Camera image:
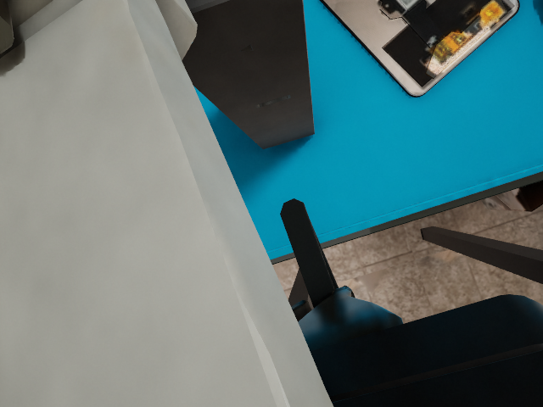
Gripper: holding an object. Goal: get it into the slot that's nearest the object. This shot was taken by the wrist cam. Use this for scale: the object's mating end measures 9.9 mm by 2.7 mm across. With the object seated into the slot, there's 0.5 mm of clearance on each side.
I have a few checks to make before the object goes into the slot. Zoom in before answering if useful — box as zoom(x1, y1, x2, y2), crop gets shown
zoom(100, 80, 370, 350)
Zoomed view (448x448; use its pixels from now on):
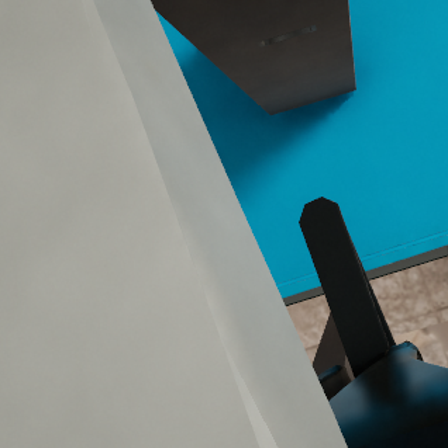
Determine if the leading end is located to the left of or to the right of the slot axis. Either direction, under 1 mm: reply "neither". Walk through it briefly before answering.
Leading end at (314, 199), slot at (286, 36)
Gap along the axis ≈ 34.6 mm
Pushed straight in, it lands at (271, 41)
Its miss has a component of 16.1 px to the left
Scale that way ≈ 4.77 px/mm
Offset = 16.1 / 4.77 = 3.4 mm
Answer: left
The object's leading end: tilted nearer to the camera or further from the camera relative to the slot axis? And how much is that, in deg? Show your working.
If it were straight, the object would be seen about 88° from end-on
It's seen about 82° from end-on
Its tail end leans 88 - 82 = 6° nearer to the camera, so its leading end points further from the camera
Answer: further, 6°
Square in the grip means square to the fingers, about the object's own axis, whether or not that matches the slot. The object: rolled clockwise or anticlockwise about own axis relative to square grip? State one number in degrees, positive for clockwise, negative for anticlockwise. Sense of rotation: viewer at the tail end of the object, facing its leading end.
-6
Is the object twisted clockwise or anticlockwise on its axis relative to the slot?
anticlockwise
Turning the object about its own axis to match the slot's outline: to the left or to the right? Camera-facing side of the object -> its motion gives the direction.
right
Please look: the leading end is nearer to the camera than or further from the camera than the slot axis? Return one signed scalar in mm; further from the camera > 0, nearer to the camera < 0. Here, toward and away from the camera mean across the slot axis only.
0.1
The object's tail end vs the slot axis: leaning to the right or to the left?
right
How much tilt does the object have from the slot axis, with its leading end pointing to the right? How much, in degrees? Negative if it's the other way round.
-6
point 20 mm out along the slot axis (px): (311, 127)
